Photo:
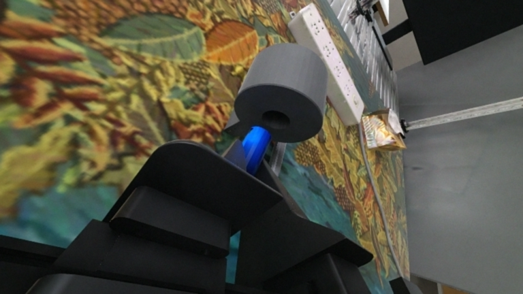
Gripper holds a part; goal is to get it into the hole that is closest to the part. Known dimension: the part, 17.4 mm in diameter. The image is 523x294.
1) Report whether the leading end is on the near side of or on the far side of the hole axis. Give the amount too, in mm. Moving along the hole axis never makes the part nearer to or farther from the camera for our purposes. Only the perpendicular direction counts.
2.9 mm to the far side
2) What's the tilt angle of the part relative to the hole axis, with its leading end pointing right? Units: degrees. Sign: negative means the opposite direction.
8
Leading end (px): [261, 133]
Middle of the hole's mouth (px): [275, 120]
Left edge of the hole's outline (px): [261, 116]
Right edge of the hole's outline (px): [289, 124]
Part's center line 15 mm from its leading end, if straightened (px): [255, 151]
